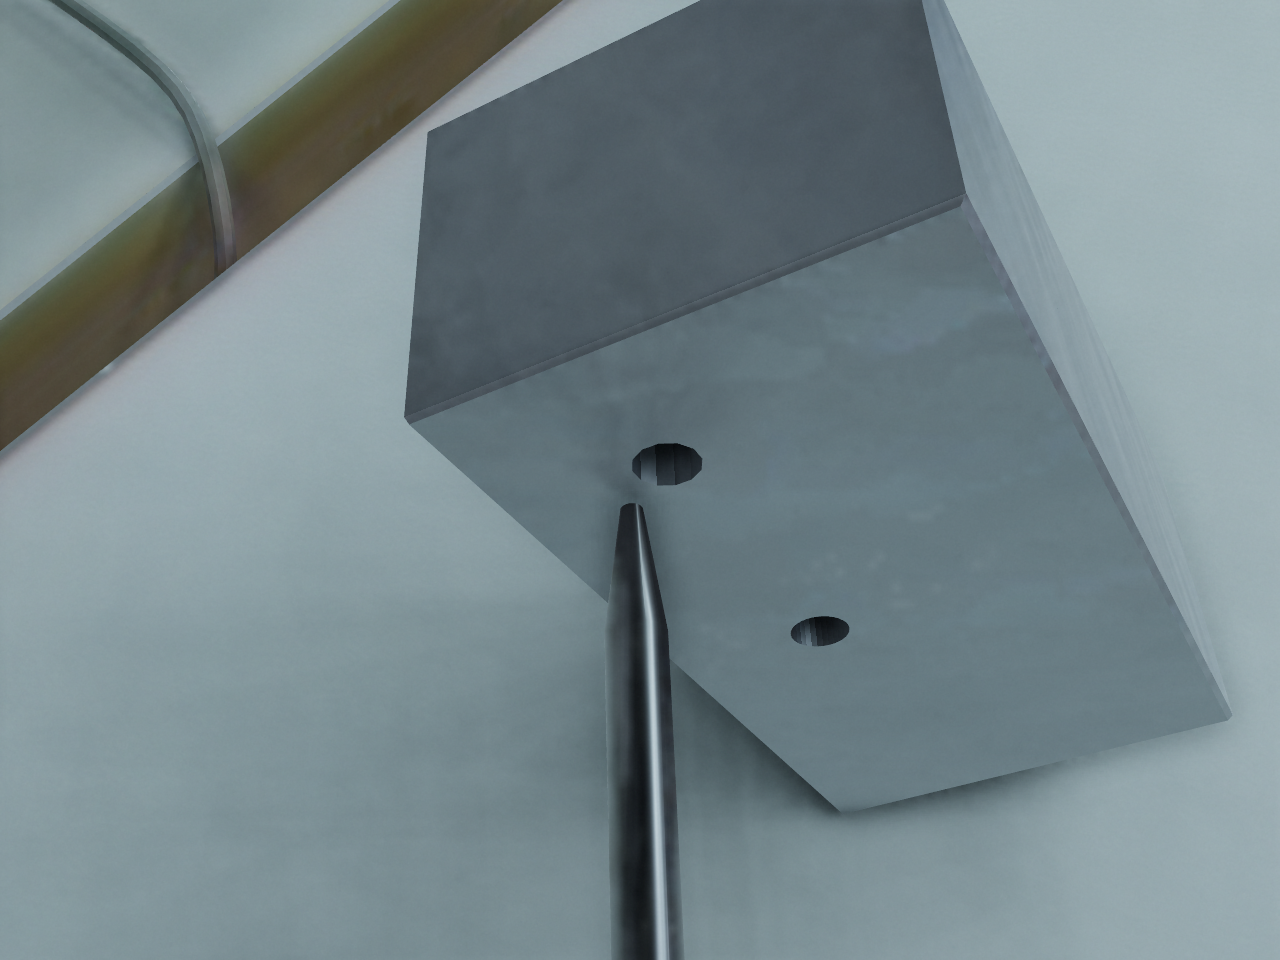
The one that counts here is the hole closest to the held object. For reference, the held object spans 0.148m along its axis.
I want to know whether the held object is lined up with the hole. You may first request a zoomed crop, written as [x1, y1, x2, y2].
[280, 350, 820, 890]
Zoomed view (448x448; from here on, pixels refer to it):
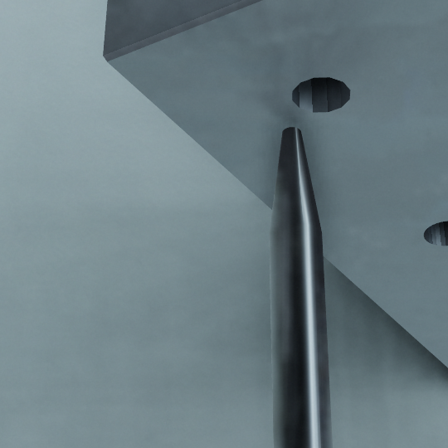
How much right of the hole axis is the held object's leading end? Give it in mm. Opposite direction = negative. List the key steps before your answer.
Leading end at (291, 132), hole at (321, 95)
Gap along the axis ≈ 1.4 mm
Pushed straight in, it lands at (291, 120)
Its miss has a component of 30.8 px left
Scale that way ≈ 10.78 px/mm
Offset = 30.8 / 10.78 = 2.9 mm
=> -2.9
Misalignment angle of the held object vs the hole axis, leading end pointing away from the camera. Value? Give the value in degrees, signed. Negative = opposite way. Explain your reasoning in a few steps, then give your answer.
If it were straight, the held object would be seen about 55° from end-on
It's seen about 55° from end-on
Its tail end leans 55 - 55 = 0°
=> 0
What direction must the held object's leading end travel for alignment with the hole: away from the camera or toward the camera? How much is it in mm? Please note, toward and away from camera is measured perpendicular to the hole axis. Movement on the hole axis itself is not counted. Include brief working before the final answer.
Leading end at (291, 132), hole at (321, 95)
Gap along the axis ≈ 1.4 mm
Pushed straight in, it lands at (291, 120)
Its miss has a component of 24.2 px away from the camera
Scale that way ≈ 6.4 px/mm
Offset = 24.2 / 6.4 = 3.8 mm
=> Toward, 3.8 mm
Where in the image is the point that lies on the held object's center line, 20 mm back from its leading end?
(298, 327)
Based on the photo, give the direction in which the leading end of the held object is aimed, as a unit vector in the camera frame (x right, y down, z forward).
[-0.03, -0.80, 0.59]
